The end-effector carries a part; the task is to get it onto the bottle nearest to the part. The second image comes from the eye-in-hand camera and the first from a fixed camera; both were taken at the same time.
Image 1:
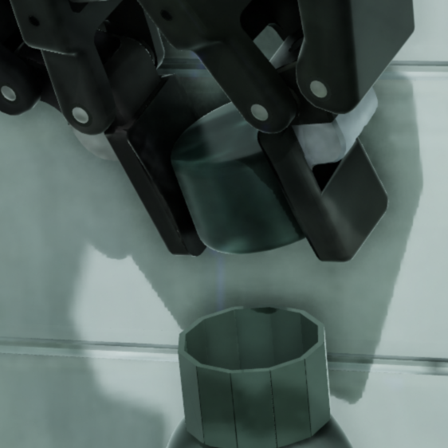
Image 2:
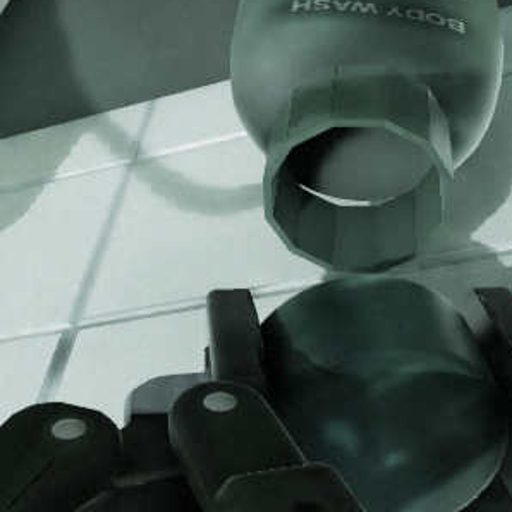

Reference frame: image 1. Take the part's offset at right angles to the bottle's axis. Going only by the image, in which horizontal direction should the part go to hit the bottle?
Leftward

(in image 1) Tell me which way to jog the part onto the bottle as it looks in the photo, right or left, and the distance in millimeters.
Left, 9.1 millimeters

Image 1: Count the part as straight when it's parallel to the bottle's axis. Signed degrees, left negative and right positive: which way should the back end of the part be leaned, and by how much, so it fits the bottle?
+14°

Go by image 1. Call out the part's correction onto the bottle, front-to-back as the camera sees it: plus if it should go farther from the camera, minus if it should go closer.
-15.4 mm

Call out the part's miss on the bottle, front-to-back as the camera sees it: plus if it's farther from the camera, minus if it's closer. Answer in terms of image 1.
+15.4 mm

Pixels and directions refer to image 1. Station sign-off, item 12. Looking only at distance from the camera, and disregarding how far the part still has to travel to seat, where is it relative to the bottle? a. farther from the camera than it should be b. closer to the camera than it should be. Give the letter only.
a
